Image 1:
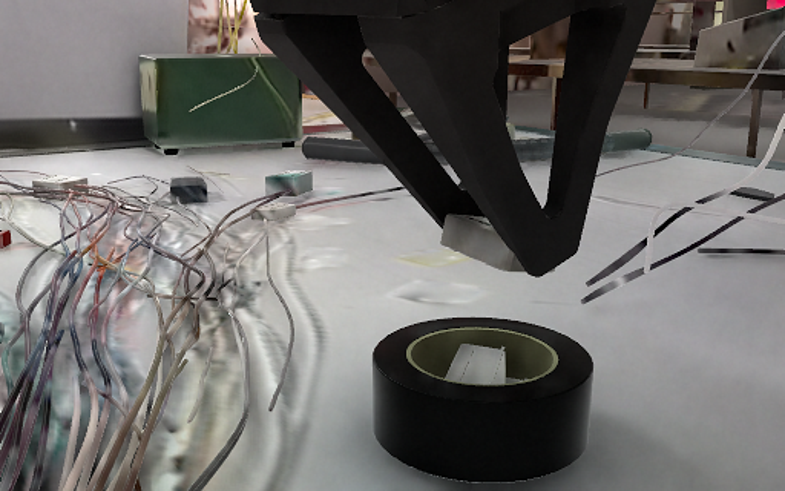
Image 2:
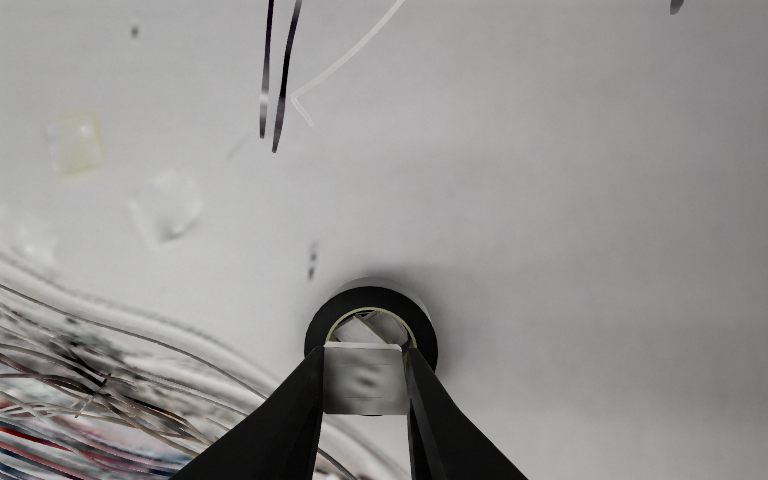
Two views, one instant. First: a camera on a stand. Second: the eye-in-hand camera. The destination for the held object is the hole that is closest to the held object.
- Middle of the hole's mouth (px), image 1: (481, 353)
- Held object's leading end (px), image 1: (498, 259)
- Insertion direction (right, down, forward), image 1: [0.00, 0.97, 0.26]
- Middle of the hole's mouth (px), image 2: (370, 352)
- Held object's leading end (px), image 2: (366, 372)
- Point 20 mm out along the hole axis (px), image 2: (366, 377)
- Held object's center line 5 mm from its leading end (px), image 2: (366, 377)
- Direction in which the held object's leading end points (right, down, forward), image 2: [-0.01, 0.13, 0.99]
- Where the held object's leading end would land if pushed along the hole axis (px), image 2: (371, 342)
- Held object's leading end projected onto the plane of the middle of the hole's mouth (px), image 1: (495, 350)
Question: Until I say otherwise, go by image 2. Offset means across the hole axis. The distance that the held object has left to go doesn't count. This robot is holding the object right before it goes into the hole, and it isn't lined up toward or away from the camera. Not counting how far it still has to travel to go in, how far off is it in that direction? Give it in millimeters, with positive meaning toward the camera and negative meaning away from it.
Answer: +4.5 mm
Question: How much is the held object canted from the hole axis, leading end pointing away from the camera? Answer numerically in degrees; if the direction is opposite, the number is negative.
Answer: 12.2
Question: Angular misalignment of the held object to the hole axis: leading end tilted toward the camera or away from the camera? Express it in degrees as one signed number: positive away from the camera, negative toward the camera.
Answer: 12.2
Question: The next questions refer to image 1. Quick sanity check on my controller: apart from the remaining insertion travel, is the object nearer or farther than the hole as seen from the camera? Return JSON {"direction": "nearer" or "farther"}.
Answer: {"direction": "farther"}
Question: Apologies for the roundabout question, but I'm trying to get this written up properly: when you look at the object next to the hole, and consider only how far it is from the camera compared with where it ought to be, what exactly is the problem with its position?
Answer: It's too far from the camera
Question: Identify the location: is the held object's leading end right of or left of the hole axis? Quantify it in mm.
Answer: 3.7 mm right
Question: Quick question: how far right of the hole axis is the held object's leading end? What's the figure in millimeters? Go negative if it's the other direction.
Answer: 3.7
